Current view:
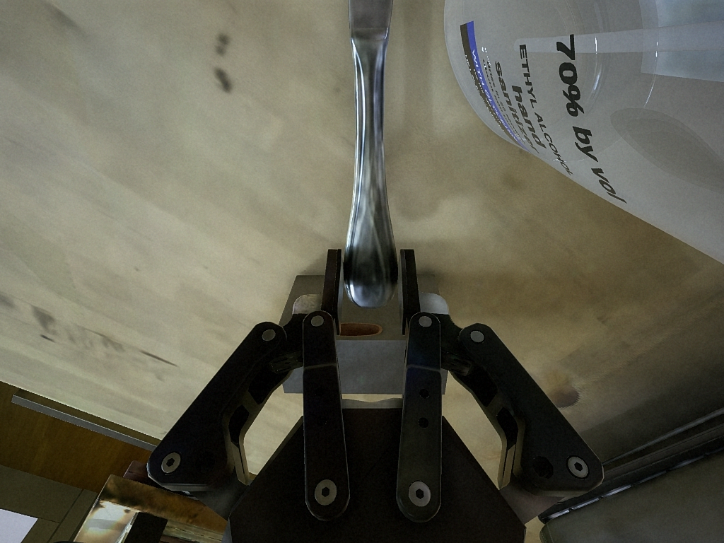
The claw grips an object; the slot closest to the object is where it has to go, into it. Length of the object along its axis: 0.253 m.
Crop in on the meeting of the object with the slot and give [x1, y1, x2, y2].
[240, 100, 520, 380]
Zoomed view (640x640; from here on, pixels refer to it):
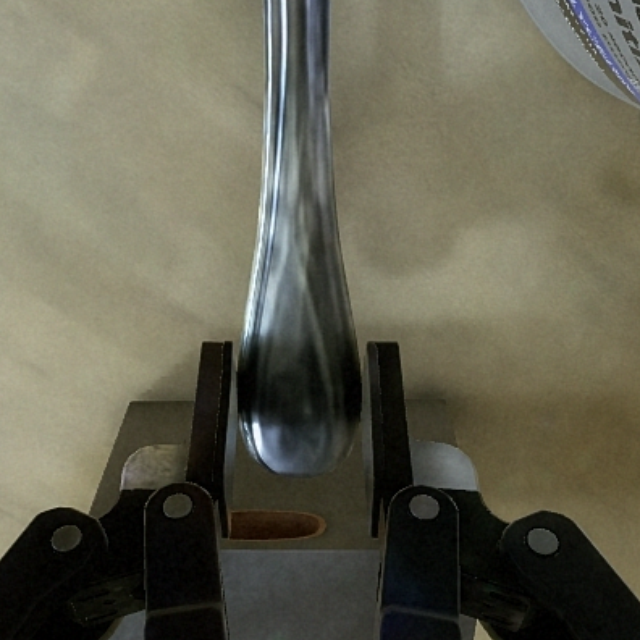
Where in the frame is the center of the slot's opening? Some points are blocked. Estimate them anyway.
(255, 525)
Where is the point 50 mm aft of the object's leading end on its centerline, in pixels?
(299, 270)
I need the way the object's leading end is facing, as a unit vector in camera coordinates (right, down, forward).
[0.01, 0.91, 0.42]
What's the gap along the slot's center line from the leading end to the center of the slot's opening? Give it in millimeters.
16.6 mm
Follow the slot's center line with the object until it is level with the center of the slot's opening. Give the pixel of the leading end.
(299, 529)
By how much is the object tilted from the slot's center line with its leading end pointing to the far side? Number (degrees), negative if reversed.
-7
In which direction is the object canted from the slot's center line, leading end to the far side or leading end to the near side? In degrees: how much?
near side, 7°
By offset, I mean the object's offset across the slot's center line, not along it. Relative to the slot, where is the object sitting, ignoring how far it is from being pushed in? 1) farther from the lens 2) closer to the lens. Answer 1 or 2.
2
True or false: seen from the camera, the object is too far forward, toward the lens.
True
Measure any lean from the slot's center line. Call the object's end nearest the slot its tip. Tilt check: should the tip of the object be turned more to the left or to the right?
right
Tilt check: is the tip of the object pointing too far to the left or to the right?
left
